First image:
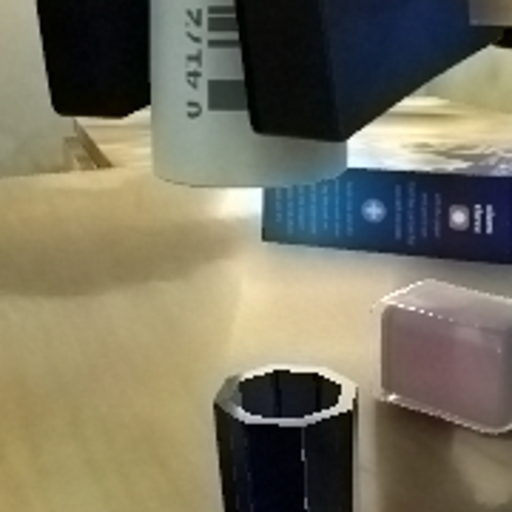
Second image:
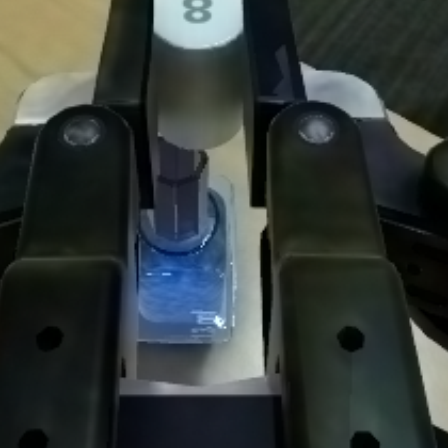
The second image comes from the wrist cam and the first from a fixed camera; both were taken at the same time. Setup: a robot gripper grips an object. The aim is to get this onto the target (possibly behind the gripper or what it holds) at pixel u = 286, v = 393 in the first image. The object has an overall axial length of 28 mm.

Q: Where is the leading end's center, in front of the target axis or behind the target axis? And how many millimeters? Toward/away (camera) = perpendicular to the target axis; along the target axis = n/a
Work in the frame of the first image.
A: 4.6 mm behind

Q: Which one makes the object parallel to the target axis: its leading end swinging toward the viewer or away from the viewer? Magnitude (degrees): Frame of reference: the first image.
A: 1 degree toward

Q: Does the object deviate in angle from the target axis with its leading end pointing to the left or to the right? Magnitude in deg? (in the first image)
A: 0 degrees
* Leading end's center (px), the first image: (250, 168)
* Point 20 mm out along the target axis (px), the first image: (279, 179)
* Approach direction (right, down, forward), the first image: [-0.03, 0.97, 0.24]
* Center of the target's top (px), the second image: (175, 157)
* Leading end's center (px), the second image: (198, 109)
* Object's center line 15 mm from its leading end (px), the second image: (198, 58)
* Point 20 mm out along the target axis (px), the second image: (173, 100)
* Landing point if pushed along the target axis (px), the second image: (198, 167)
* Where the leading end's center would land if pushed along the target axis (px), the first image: (258, 373)
